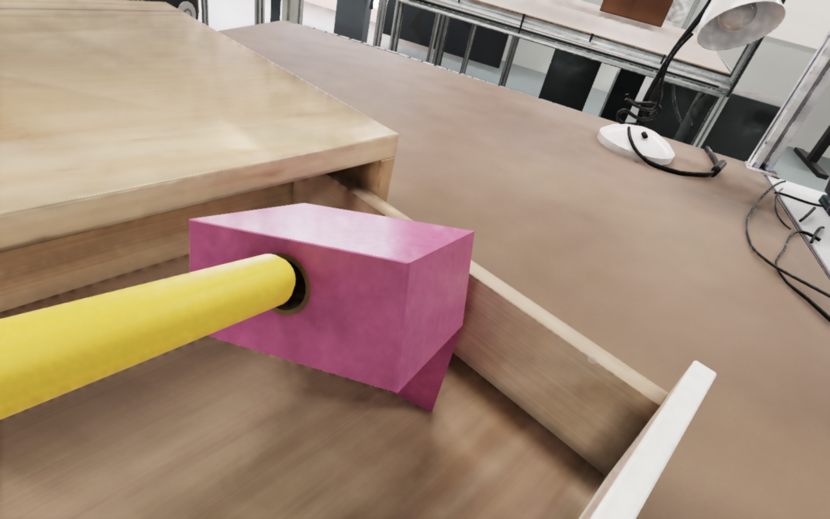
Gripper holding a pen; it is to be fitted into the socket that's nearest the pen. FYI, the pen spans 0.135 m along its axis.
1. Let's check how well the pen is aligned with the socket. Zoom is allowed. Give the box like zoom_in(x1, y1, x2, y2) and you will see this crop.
zoom_in(80, 160, 350, 430)
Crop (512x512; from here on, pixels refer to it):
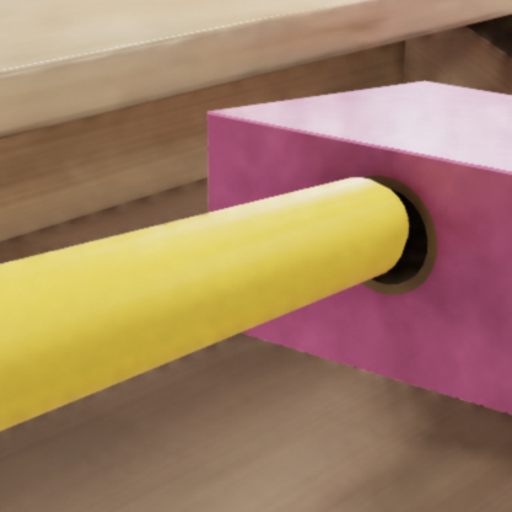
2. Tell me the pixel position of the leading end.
(376, 221)
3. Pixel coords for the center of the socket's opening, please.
(384, 236)
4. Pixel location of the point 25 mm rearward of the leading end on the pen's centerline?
(248, 264)
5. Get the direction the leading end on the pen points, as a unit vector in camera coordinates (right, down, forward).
[0.37, -0.17, 0.91]
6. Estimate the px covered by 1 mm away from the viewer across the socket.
5.2
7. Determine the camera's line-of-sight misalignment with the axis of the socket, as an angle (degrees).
40
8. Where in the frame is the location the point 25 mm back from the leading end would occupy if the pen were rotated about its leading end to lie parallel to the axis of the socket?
(247, 266)
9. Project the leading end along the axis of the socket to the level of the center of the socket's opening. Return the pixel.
(392, 216)
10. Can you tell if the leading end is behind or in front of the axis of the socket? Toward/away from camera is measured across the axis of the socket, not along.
in front
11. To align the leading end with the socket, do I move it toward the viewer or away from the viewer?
away
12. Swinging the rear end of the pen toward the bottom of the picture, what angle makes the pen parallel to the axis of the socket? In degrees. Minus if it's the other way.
1
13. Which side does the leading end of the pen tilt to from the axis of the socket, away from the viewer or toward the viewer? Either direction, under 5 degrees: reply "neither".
neither
